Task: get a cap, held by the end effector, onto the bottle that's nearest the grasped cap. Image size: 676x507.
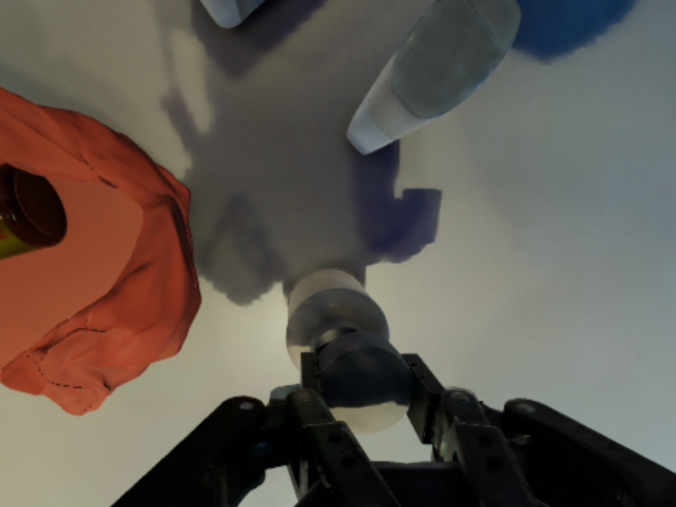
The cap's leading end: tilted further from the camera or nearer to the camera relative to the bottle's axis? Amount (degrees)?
1° nearer

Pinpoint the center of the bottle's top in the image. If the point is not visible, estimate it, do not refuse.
[343, 357]

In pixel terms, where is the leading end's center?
[358, 371]

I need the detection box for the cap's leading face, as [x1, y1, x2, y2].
[314, 331, 401, 409]

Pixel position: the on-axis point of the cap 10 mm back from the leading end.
[361, 382]

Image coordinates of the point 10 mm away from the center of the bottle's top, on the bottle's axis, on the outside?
[345, 366]

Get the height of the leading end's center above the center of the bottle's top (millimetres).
16.2

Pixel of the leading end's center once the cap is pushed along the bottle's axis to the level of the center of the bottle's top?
[352, 357]

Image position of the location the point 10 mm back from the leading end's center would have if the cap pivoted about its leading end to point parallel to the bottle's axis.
[361, 381]
